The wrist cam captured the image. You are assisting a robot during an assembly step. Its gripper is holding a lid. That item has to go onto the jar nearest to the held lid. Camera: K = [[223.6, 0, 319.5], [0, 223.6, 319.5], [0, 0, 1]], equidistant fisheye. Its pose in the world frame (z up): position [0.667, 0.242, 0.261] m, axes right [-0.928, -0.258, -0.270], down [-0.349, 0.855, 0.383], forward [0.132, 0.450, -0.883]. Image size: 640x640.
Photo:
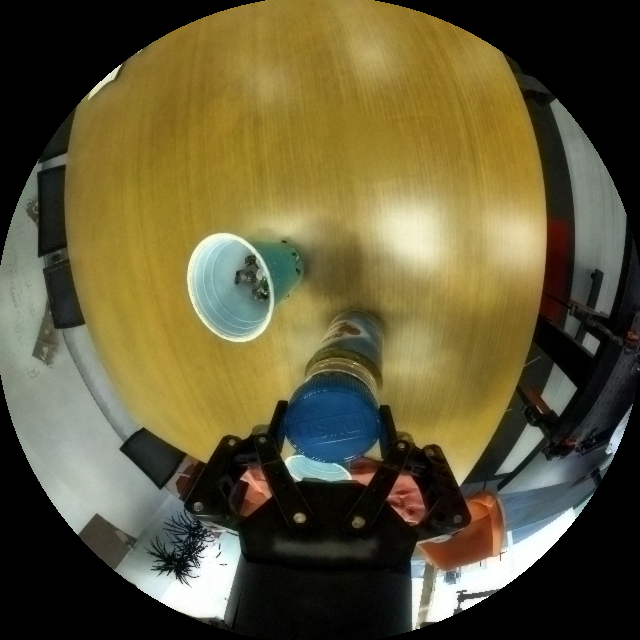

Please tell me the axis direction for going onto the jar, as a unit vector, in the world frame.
[0.00, 0.00, -1.00]

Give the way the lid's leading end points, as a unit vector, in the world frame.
[0.12, 0.29, -0.95]

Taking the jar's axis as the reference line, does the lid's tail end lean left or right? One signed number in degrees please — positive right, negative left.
8

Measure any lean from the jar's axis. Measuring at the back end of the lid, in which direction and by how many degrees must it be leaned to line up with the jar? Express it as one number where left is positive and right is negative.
+8°

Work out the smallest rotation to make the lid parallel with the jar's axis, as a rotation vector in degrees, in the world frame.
[-17, 7, 0]

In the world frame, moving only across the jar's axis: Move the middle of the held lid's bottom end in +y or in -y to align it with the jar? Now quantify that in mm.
0.4 mm -y

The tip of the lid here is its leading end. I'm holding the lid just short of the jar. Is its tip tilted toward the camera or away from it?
Away from the camera.

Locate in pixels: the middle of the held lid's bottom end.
(332, 415)

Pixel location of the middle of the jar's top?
(337, 399)

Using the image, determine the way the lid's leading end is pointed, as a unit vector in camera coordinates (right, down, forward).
[0.08, -0.16, 0.98]

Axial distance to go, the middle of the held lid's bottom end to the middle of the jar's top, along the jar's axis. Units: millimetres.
19.4 mm

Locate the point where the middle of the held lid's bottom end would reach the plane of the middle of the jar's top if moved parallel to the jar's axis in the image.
(338, 399)

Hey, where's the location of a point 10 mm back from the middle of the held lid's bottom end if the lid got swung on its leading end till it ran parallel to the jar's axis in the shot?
(329, 425)
